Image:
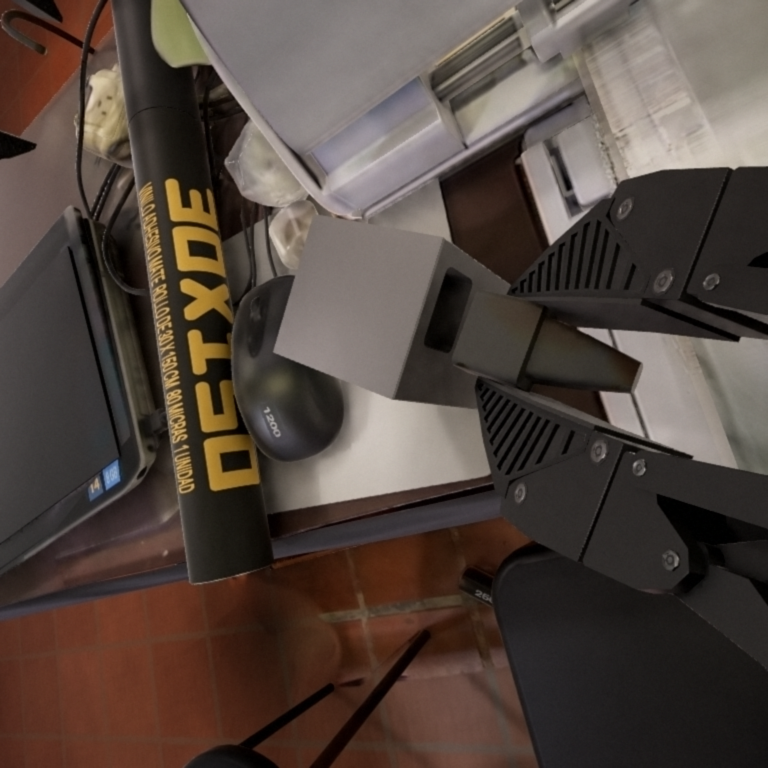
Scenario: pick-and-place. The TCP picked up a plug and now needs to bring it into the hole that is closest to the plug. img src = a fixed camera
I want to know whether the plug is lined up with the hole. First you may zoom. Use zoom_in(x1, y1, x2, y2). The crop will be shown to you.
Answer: zoom_in(330, 200, 680, 550)
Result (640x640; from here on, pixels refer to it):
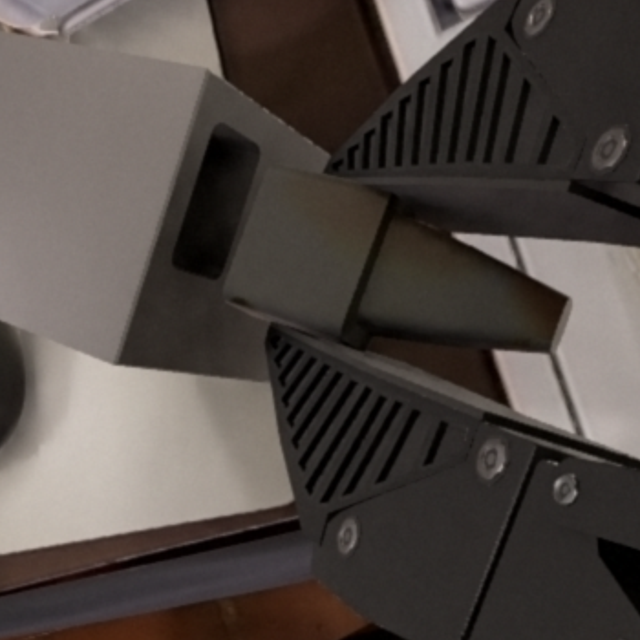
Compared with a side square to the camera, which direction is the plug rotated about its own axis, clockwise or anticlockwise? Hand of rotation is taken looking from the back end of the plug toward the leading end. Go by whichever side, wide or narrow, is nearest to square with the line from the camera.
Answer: clockwise
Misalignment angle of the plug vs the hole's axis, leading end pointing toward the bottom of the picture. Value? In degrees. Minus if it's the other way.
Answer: 0
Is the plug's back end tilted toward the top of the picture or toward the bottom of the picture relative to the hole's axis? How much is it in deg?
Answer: 0°
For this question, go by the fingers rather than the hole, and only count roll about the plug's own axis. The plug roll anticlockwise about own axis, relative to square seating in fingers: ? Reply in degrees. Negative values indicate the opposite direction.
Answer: -5
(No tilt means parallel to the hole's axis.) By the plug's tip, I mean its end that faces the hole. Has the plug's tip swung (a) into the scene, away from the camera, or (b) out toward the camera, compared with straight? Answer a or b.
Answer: b
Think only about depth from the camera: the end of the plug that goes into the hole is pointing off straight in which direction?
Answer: Toward the camera
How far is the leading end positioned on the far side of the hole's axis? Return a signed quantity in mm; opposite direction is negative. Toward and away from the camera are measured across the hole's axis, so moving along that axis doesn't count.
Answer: -0.4
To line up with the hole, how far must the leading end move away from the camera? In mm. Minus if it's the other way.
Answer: 0.4
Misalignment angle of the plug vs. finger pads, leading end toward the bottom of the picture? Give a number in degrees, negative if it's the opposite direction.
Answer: 1
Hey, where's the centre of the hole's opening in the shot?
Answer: (217, 205)
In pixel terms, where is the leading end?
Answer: (263, 241)
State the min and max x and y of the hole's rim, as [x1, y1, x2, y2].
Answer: [168, 117, 263, 282]
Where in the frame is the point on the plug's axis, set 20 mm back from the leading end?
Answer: (374, 273)
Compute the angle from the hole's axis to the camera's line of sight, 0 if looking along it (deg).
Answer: 62
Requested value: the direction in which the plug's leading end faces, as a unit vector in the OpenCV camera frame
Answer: [-0.80, -0.30, 0.51]
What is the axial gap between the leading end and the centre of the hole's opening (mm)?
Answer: 10.8
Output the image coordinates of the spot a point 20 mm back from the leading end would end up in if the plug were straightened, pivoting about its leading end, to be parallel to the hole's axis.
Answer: (372, 272)
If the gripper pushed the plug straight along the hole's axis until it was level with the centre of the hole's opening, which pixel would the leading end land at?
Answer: (210, 226)
